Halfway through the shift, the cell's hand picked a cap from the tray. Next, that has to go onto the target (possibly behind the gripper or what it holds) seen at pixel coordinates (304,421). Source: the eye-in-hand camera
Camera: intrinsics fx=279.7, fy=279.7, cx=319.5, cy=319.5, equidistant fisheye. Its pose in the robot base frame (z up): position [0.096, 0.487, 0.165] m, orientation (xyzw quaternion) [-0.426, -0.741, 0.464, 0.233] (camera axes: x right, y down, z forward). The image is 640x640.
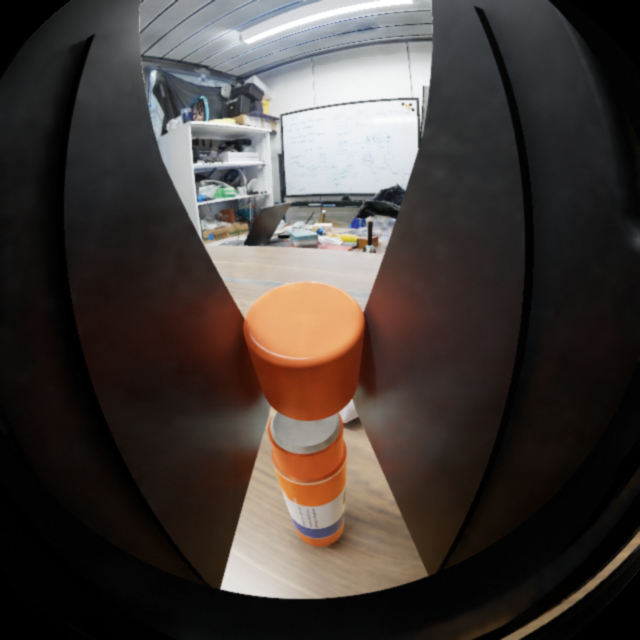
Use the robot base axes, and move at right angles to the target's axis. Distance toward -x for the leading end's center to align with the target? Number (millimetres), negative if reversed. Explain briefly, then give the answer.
Move to the right ≈ -2.8 mm, along [-0.62, 0.78, 0.00]
Move further from the camera ≈ -0.1 mm, along [-0.78, -0.62, 0.00]
x: -2.8 × -0.62 + -0.1 × -0.78 = 1.8 mm
Final answer: -1.8
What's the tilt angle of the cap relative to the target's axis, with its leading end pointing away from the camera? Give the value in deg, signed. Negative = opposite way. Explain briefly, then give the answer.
If it were straight, the cap would be seen about 51° from end-on
It's seen about 35° from end-on
Its top leans 51 - 35 = 16° nearer to the camera, so its leading end points further from the camera
Final answer: 16
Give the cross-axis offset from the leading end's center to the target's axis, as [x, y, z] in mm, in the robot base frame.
[1.8, -2.1, 0.0]
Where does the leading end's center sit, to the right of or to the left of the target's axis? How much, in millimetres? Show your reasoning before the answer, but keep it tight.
Leading end at (309, 377), target at (304, 421)
Gap along the axis ≈ 17.8 mm
Pushed straight on, it lands at (313, 420)
Its miss has a component of 8.8 px to the right
Scale that way ≈ 3.12 px/mm
Offset = 8.8 / 3.12 = 2.8 mm
Final answer: 2.8 mm right
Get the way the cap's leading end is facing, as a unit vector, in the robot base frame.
[-0.23, -0.16, -0.96]
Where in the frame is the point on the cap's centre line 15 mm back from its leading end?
(305, 342)
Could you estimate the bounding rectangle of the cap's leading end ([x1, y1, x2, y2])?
[261, 341, 357, 421]
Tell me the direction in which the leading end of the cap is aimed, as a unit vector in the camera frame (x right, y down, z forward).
[0.03, 0.72, 0.69]
